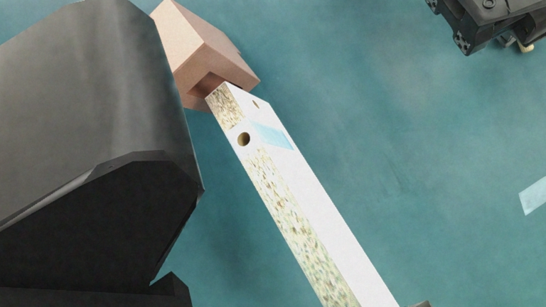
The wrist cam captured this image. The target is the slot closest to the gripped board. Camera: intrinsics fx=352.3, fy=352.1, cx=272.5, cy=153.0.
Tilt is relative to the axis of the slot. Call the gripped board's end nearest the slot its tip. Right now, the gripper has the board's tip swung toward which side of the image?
Right
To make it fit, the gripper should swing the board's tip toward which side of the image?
Left
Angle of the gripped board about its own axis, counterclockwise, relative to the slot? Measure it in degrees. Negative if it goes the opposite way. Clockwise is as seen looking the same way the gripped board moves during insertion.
5.7
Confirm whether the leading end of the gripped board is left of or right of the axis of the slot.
right
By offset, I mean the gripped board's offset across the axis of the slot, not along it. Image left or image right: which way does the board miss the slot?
Image right
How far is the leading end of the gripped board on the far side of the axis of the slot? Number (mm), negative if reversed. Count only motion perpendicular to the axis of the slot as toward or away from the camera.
2.8
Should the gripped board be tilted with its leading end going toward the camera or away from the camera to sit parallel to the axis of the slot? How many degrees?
toward, 10.8°
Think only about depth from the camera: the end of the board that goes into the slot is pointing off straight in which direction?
Away from the camera
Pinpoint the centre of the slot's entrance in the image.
x=217, y=90
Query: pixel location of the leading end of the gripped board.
x=239, y=100
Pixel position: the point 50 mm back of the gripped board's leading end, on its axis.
x=280, y=167
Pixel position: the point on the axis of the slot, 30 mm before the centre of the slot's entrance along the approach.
x=247, y=128
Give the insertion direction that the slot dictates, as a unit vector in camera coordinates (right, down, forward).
[-0.62, -0.77, 0.13]
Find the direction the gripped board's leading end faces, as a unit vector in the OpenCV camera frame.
[-0.50, -0.81, 0.31]
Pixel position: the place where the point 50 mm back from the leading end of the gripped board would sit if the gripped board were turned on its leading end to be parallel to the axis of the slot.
x=290, y=164
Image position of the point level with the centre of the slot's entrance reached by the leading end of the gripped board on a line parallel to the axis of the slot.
x=227, y=85
